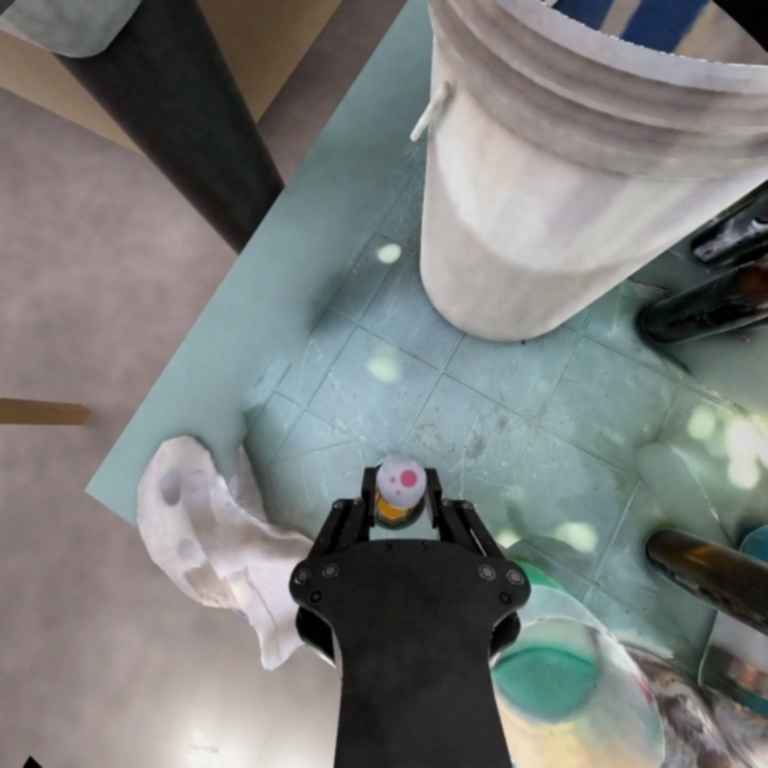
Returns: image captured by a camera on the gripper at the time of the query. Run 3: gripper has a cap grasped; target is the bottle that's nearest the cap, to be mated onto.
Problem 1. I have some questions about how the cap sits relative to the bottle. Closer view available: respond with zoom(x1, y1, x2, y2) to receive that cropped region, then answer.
zoom(340, 400, 490, 550)
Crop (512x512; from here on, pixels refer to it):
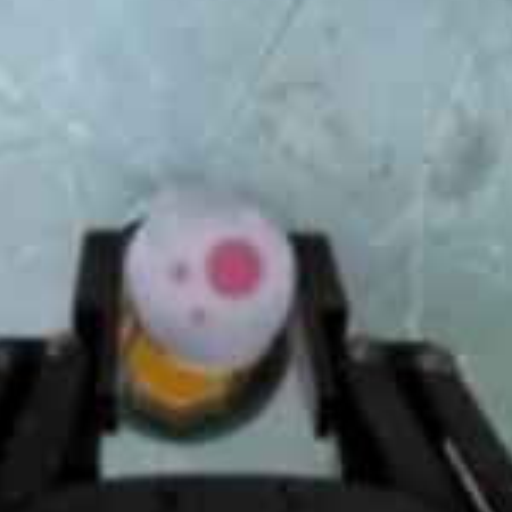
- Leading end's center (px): [204, 275]
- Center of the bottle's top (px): [178, 371]
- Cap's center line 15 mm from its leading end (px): [210, 280]
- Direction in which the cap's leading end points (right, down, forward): [-0.01, 0.27, 0.96]
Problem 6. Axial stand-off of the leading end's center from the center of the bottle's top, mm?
Can't tell exactly when looking along the axis: probably 0 to 17 mm. A side view would help.
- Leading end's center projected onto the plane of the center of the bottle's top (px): [204, 269]
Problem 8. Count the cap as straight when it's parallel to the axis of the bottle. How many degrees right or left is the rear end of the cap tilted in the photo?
4.0° right.
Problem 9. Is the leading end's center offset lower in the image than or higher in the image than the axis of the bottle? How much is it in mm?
Higher, 18 mm
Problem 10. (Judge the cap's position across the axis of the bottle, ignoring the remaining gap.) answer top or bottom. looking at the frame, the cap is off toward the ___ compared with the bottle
top
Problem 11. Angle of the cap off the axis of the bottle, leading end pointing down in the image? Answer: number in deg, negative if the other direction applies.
6.4
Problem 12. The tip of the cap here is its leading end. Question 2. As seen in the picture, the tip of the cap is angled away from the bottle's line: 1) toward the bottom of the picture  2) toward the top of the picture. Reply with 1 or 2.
1
